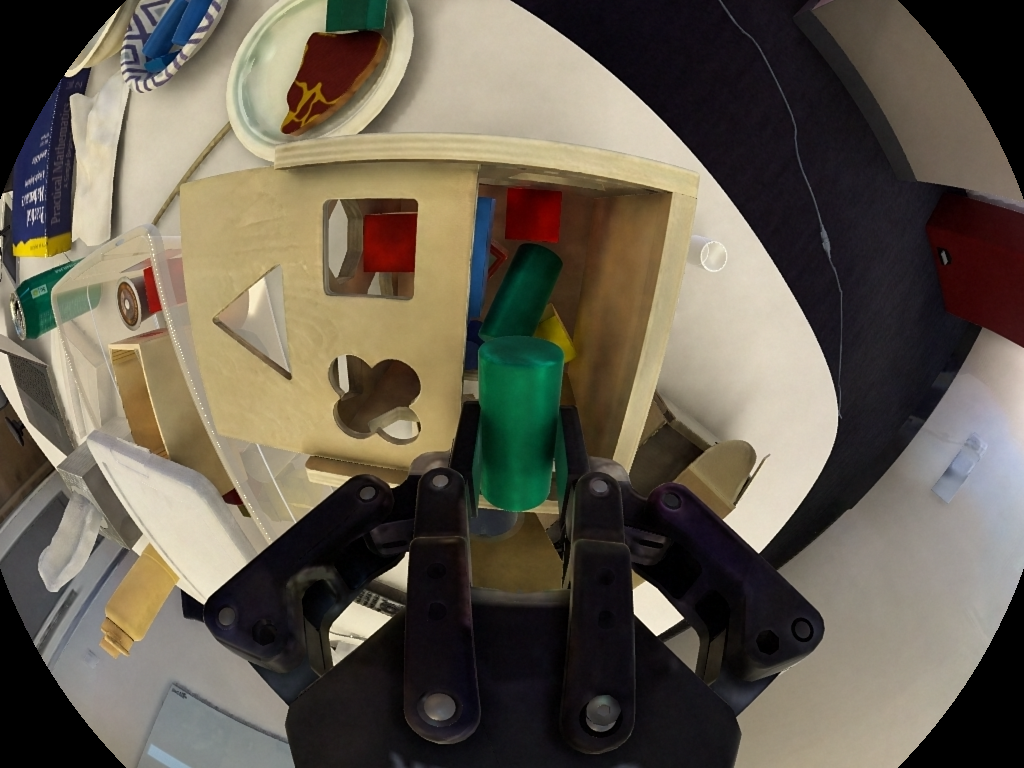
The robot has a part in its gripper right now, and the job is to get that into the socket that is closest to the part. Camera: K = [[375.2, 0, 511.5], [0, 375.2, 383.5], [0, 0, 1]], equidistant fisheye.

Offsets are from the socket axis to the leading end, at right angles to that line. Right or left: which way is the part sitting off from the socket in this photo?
right
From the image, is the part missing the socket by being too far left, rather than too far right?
No
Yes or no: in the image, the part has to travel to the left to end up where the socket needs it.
Yes
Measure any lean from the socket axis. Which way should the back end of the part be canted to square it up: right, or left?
It should be canted right.
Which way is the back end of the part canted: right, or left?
It's canted left.
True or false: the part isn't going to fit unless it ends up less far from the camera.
False
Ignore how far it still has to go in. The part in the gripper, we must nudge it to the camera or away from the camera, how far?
Away from the camera, 16 mm.
